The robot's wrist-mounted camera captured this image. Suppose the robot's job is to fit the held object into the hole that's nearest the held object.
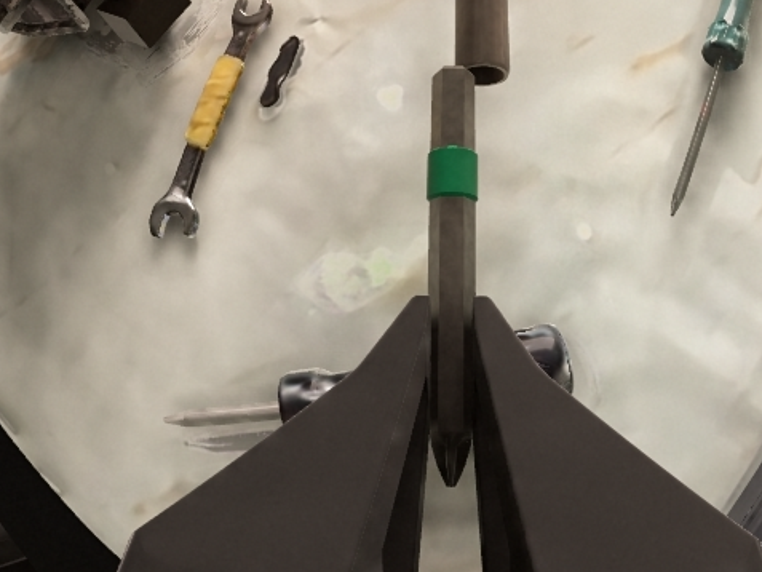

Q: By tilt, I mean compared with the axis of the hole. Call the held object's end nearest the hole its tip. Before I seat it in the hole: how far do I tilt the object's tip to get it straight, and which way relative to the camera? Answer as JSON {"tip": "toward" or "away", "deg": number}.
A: {"tip": "toward", "deg": 2}
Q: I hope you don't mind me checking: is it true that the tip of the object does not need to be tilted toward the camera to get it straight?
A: No
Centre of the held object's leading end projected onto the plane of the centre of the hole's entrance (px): (453, 69)
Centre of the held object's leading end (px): (453, 73)
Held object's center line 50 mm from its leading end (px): (451, 309)
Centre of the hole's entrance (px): (482, 75)
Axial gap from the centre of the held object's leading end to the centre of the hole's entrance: 1.1 mm
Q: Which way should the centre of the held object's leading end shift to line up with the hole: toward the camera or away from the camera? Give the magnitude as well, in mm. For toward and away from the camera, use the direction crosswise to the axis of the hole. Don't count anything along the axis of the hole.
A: Away, 3.4 mm
